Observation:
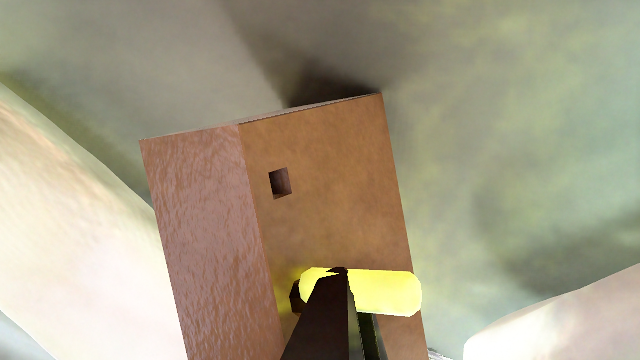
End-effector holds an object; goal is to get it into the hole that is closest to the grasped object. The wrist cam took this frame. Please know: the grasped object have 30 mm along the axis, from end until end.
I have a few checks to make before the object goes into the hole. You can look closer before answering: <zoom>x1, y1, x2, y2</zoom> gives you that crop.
<zoom>240, 180, 420, 360</zoom>
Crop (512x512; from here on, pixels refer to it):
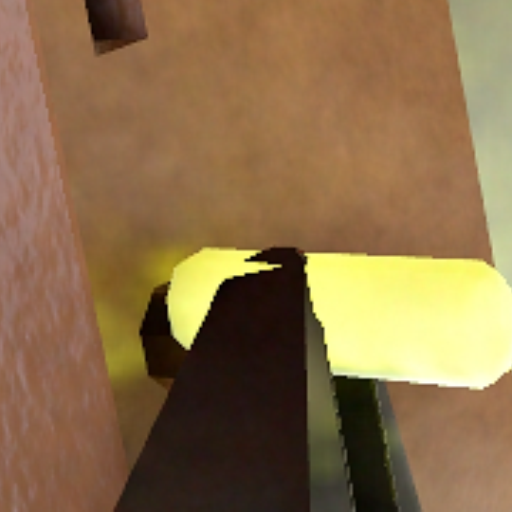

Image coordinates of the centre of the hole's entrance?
[179, 335]

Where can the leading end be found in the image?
[188, 303]

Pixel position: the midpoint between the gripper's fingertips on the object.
[296, 254]

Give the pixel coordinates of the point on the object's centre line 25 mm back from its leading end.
[448, 320]

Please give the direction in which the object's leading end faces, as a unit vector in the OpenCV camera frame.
[-0.76, 0.05, 0.65]

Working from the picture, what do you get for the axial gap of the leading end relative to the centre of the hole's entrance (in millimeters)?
0.2 mm

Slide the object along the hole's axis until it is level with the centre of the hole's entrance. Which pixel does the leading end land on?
[187, 303]

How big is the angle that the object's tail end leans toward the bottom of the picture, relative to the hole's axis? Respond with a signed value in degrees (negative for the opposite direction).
0

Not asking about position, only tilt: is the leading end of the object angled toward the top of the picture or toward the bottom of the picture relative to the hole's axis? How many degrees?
0°

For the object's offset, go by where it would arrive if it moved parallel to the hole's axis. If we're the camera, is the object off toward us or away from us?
away from us

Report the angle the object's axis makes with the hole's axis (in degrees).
0°
